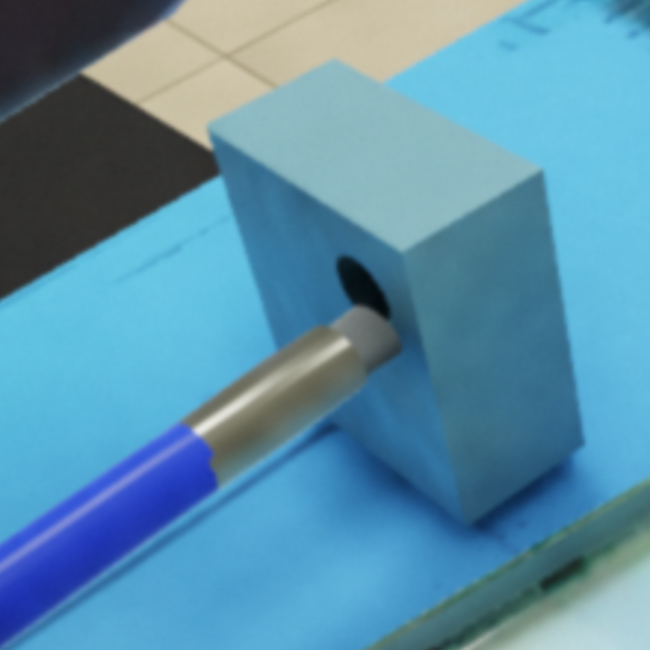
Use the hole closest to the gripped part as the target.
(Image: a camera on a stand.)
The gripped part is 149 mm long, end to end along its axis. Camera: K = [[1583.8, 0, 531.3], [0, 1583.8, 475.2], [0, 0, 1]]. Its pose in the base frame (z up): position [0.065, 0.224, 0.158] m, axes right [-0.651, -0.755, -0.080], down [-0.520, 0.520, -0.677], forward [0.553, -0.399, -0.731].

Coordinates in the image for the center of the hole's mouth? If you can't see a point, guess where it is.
(364, 293)
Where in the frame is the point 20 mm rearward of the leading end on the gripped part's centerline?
(247, 421)
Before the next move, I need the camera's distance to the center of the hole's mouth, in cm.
19.0 cm
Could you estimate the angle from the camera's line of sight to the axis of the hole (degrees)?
68.0
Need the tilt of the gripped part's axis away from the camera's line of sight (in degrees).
62.1
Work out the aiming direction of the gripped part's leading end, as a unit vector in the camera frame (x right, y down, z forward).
[0.67, -0.55, 0.49]
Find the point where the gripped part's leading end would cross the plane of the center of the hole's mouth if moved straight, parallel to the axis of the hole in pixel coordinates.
(389, 322)
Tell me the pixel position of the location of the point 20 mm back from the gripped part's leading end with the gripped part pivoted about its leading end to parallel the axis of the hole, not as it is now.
(235, 416)
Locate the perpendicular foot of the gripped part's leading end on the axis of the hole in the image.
(351, 300)
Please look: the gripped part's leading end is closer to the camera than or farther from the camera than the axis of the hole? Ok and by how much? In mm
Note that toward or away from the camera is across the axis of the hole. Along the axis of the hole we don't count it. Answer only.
2.0 mm closer
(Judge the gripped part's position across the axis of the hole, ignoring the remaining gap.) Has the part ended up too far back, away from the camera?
No
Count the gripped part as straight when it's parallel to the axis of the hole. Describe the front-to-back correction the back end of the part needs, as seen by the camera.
Leaning away from the camera
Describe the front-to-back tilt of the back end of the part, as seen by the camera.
Leaning toward the camera
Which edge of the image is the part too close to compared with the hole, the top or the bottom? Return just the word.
bottom
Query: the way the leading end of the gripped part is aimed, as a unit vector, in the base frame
[0.12, -0.99, -0.04]
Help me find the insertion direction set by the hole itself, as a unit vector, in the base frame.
[0.00, -1.00, 0.00]
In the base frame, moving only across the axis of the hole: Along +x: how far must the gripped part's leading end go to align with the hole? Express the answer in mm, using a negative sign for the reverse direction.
4.6
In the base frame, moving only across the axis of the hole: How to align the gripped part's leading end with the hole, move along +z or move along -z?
+z
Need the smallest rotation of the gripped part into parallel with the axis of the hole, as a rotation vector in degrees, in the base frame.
[-2, 0, -7]
